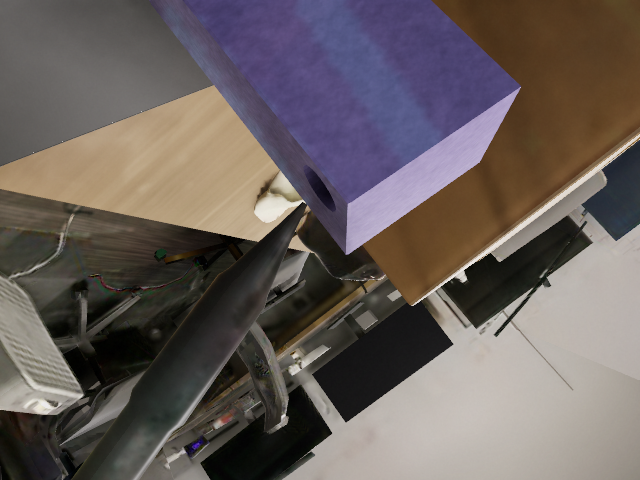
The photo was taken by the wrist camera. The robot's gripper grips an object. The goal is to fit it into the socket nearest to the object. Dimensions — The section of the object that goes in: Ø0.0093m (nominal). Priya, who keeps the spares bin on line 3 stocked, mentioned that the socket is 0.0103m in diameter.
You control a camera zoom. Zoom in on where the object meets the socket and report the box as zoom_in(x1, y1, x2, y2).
zoom_in(150, 100, 400, 350)
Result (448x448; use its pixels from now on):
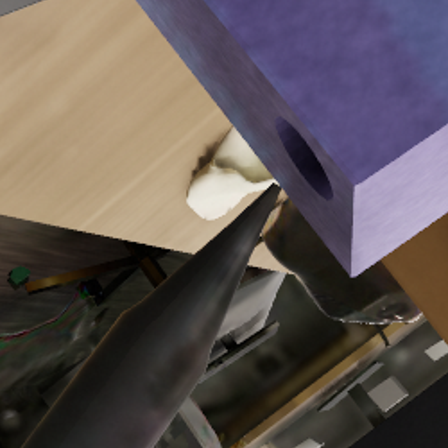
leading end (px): (277, 185)
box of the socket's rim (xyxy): [274, 115, 333, 200]
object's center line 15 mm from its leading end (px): (197, 297)
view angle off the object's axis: 76 degrees
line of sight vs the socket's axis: 77 degrees
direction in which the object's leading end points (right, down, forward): [0.56, -0.80, 0.19]
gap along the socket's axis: 3 mm
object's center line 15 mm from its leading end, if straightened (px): (162, 262)
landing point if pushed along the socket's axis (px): (298, 171)
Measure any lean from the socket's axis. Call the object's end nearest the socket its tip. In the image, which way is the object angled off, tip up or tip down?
Tip up
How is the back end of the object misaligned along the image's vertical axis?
Tilted down
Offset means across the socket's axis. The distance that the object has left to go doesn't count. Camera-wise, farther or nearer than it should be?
Farther
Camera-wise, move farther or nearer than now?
Nearer
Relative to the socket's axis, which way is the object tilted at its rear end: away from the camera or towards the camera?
towards
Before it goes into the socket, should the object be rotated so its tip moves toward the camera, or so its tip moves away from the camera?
It should be rotated so its tip moves toward the camera.
